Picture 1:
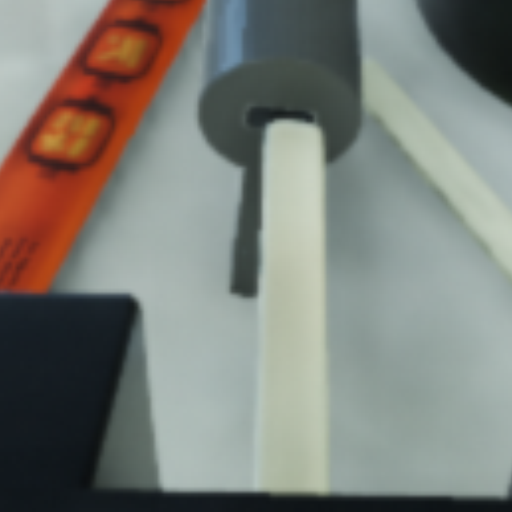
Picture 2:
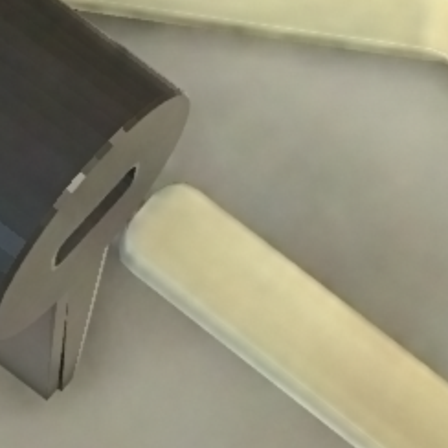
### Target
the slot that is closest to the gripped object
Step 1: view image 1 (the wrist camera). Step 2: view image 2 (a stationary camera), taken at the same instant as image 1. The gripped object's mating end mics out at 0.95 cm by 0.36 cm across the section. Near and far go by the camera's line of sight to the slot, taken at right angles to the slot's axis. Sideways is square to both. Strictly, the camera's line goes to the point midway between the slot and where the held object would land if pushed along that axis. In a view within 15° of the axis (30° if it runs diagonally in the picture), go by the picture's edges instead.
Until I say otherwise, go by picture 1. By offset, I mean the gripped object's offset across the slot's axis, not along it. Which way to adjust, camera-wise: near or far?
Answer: Far.
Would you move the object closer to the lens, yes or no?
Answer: No
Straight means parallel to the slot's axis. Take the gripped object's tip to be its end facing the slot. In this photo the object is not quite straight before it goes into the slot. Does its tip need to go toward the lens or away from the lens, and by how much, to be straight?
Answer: Away from the lens, 6°
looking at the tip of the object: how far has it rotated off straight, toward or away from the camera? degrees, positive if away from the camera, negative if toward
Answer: -6°
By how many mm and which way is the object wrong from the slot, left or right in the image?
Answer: 2 mm right
